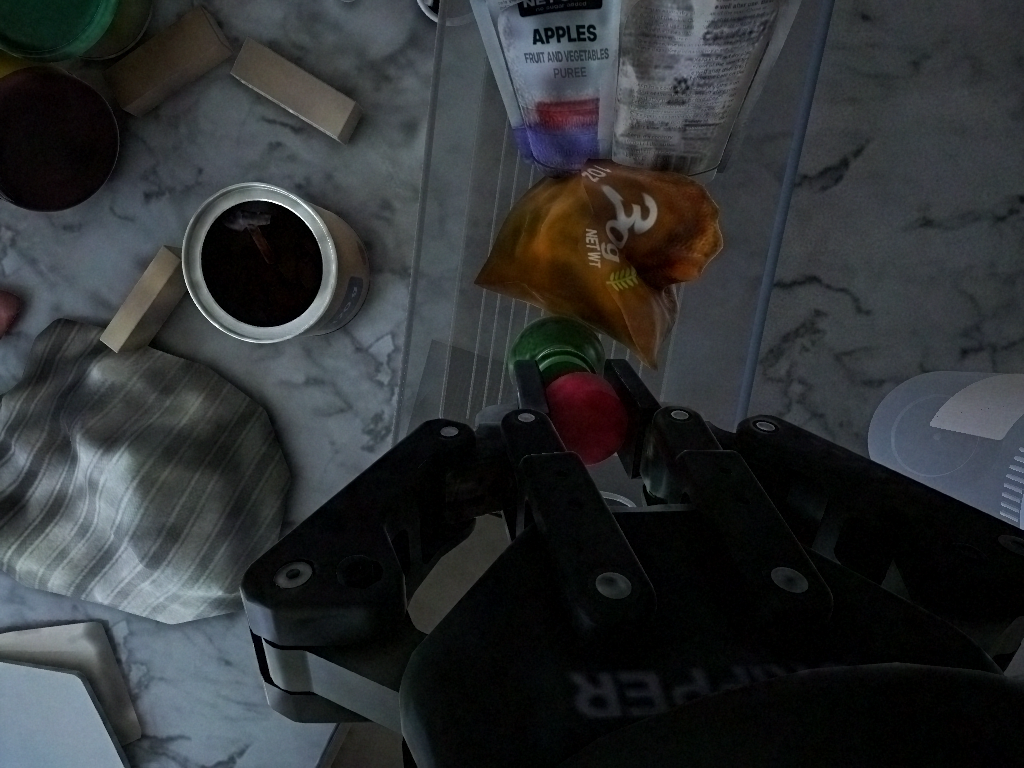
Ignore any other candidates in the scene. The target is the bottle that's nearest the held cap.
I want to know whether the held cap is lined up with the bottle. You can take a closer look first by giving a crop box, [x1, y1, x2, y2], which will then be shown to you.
[510, 340, 650, 480]
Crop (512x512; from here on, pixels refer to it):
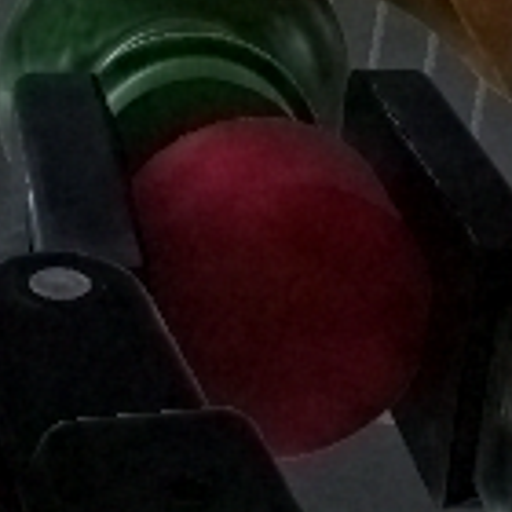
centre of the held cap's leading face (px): (245, 250)
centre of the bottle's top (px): (200, 196)
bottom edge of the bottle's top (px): (199, 313)
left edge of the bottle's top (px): (81, 195)
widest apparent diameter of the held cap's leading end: 298 px
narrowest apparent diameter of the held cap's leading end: 252 px
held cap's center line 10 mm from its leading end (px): (272, 310)
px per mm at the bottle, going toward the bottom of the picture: 11.1
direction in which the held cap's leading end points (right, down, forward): [-0.10, -0.42, 0.90]
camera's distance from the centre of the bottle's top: 17.5 cm
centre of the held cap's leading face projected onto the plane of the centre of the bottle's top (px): (233, 219)

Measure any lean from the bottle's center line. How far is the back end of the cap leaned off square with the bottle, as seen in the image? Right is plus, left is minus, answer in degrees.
9°

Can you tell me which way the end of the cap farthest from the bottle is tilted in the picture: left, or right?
Right

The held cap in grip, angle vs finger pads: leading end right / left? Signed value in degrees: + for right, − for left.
-1

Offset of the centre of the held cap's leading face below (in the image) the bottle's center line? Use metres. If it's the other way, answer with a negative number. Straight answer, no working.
0.002

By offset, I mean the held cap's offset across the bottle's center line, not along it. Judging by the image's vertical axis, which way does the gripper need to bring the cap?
Up

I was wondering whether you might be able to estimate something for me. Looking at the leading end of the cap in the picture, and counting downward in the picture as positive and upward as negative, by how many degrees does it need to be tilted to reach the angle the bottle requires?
+17°
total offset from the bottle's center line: 0.004 m
